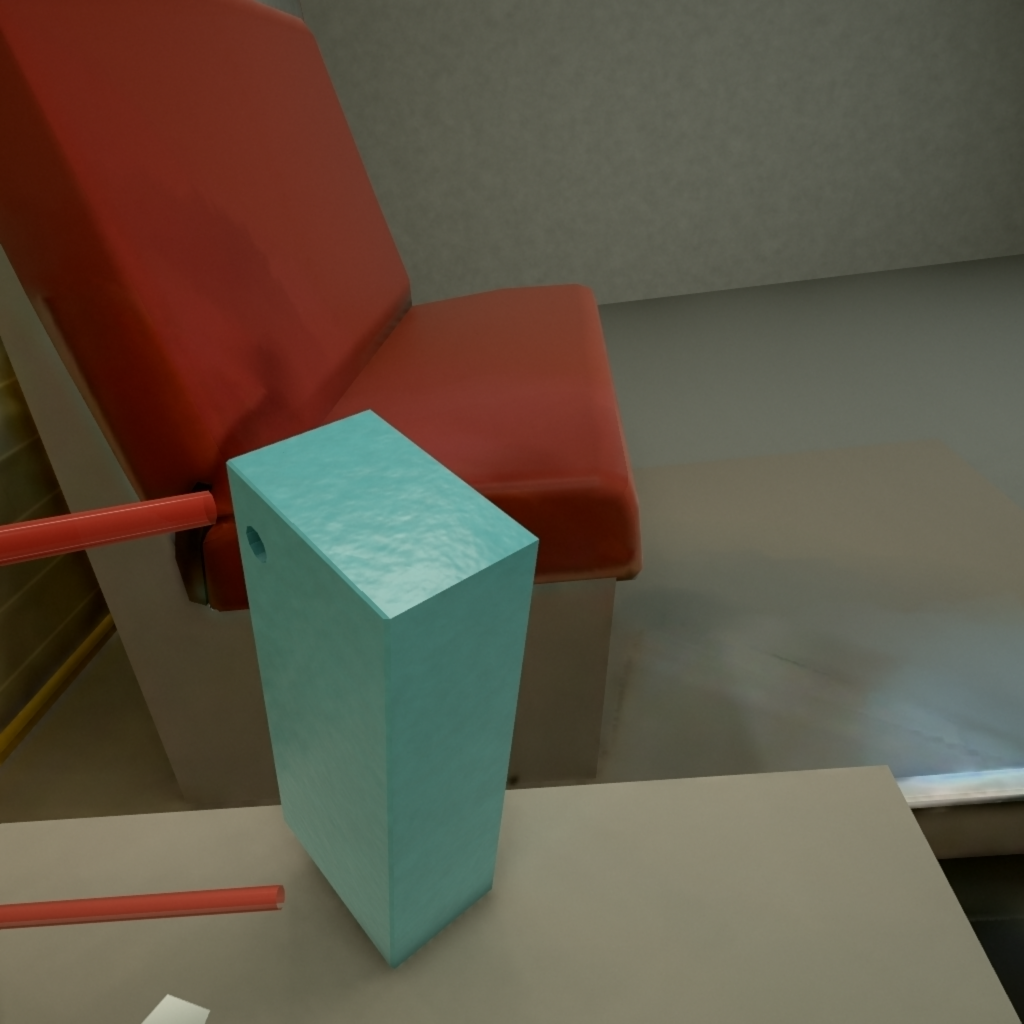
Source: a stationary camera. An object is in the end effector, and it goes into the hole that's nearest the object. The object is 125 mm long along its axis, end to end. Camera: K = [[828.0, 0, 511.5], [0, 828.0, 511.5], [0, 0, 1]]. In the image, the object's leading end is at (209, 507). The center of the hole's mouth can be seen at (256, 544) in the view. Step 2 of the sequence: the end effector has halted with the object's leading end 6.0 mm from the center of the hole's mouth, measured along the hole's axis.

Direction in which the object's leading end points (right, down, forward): [0.76, -0.18, 0.62]

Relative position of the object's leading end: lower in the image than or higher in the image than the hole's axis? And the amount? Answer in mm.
Higher, 8.3 mm

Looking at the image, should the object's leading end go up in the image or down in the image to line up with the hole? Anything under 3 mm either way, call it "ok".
Down

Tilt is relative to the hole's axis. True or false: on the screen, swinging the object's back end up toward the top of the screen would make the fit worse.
True

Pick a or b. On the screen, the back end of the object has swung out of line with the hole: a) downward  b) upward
b

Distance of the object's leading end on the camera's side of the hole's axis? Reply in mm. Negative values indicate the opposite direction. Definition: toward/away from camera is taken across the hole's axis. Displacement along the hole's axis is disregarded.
5.2

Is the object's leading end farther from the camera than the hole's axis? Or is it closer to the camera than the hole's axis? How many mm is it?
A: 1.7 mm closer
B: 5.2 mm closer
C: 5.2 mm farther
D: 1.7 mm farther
B
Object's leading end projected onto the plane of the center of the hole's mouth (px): (245, 494)

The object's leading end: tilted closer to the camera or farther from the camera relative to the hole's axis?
Farther

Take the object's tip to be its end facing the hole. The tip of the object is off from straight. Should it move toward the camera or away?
toward
